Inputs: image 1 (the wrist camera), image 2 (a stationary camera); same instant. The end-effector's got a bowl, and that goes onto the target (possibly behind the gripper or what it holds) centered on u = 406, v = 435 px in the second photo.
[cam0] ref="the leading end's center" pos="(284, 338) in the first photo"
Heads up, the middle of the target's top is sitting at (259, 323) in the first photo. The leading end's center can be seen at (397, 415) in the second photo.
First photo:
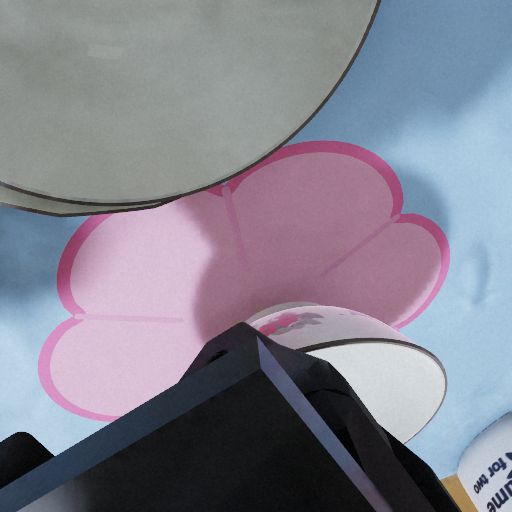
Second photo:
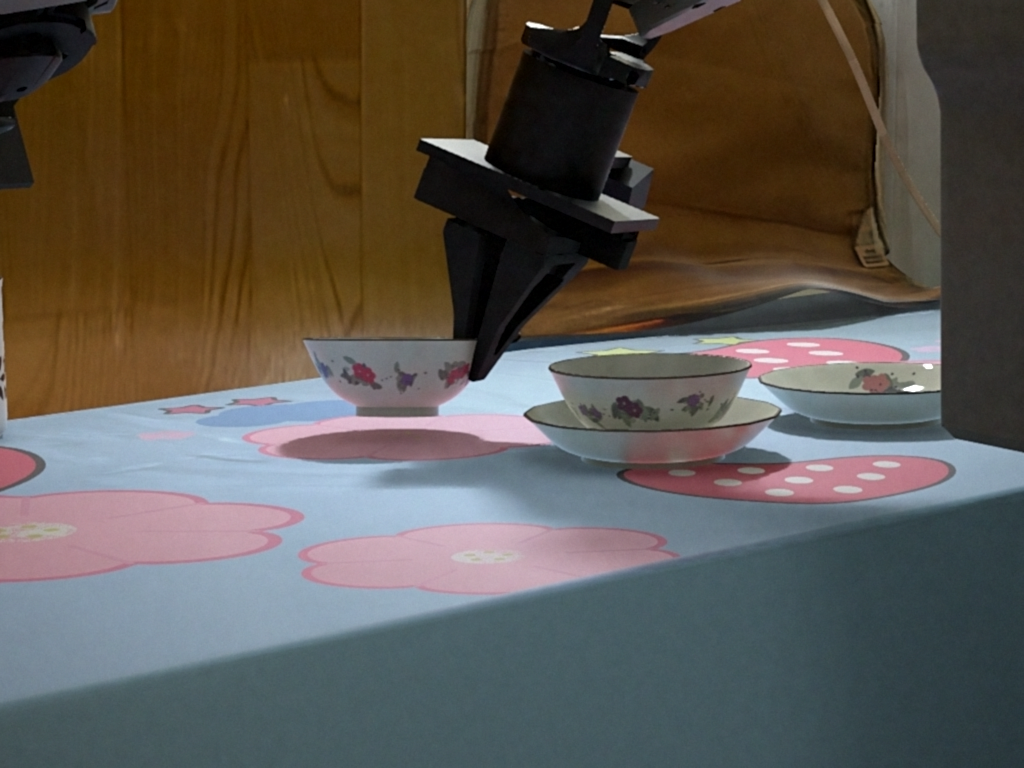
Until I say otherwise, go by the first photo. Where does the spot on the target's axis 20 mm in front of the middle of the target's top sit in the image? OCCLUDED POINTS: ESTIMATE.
(277, 363)

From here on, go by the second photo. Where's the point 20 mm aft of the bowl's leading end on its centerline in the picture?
(397, 374)

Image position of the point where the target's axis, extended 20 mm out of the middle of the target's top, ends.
(405, 394)

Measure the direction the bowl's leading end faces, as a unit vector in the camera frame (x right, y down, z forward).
[0.00, 1.00, 0.03]

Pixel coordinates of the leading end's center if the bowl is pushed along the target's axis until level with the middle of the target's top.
(397, 437)

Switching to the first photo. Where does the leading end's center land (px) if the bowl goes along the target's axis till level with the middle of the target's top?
(274, 318)

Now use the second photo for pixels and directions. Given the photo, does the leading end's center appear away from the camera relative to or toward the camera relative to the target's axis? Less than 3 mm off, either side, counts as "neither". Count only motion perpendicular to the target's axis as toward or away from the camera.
toward

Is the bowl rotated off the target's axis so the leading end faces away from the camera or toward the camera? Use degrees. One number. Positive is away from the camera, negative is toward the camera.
-6

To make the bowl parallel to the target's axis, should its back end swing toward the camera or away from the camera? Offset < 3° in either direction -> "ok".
toward

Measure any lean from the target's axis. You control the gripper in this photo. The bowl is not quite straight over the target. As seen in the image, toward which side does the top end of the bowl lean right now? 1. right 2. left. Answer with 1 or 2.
1

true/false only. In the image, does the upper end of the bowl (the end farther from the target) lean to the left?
false
